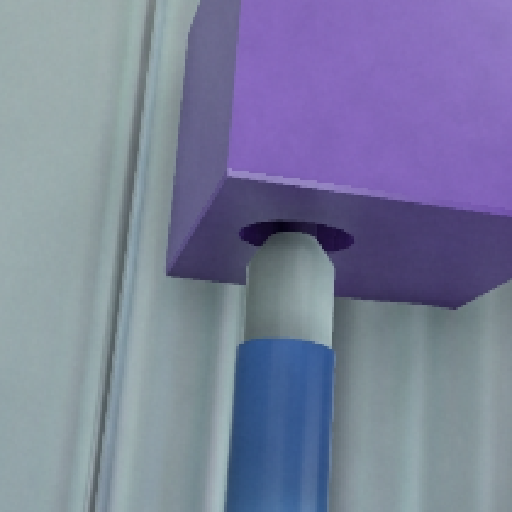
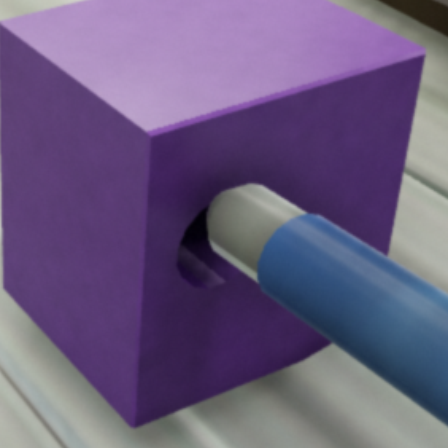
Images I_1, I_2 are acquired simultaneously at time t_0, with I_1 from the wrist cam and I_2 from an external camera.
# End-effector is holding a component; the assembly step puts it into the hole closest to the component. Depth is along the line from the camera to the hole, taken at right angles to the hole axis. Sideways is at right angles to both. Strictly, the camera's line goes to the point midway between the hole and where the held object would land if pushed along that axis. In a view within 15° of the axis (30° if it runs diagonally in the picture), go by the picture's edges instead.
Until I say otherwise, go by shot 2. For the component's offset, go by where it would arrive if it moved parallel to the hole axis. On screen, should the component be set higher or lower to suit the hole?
lower
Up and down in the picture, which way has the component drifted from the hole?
Up
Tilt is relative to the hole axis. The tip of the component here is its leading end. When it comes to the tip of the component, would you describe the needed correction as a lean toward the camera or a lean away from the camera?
Toward
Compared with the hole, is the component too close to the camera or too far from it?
Too close
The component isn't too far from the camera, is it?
No, it isn't.
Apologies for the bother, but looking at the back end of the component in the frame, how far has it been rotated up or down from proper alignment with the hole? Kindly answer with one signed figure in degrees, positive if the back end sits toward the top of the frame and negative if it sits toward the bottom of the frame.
+3°
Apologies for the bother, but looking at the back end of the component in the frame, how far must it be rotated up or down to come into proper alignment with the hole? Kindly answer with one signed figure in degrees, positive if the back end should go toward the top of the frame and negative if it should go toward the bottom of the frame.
-3°
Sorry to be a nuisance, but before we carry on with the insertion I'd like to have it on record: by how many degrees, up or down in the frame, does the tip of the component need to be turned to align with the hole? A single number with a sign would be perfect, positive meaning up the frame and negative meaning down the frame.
+3°
